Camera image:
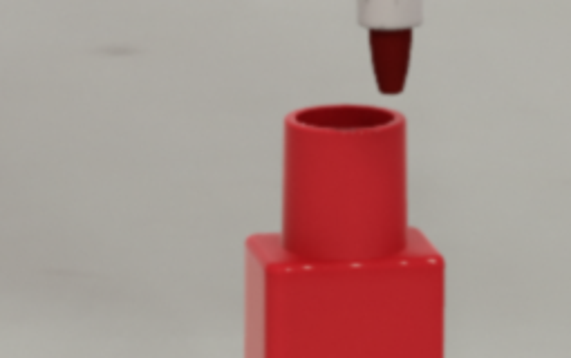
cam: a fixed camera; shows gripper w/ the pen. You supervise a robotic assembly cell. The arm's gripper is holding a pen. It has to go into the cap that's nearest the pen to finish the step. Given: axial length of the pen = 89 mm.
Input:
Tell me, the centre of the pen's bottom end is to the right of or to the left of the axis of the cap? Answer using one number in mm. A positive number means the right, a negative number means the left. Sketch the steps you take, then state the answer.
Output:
Leading end at (391, 93), cap at (344, 117)
Gap along the axis ≈ 3.7 mm
Pushed straight in, it lands at (390, 142)
Its miss has a component of 45.9 px to the right
Scale that way ≈ 13.49 px/mm
Offset = 45.9 / 13.49 = 3.4 mm
Final answer: 3.4
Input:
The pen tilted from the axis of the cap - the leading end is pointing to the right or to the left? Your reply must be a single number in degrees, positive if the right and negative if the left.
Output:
1
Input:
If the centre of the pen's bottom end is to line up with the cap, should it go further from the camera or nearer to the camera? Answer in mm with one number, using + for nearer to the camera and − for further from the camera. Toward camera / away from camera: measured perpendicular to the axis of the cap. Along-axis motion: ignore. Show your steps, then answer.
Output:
Leading end at (391, 93), cap at (344, 117)
Gap along the axis ≈ 3.7 mm
Pushed straight in, it lands at (390, 142)
Its miss has a component of 25.0 px nearer to the camera
Scale that way ≈ 3.06 px/mm
Offset = 25.0 / 3.06 = 8.2 mm
Final answer: -8.2
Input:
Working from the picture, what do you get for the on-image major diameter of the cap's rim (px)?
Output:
99
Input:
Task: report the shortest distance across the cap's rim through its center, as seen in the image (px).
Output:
22
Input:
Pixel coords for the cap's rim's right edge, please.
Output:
(395, 117)
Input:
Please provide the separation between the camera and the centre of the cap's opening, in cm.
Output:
62.3 cm
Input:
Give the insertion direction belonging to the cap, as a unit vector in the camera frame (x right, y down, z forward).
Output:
[0.02, 0.96, 0.29]
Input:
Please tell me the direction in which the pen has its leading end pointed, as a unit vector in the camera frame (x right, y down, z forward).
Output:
[0.03, 0.96, 0.28]
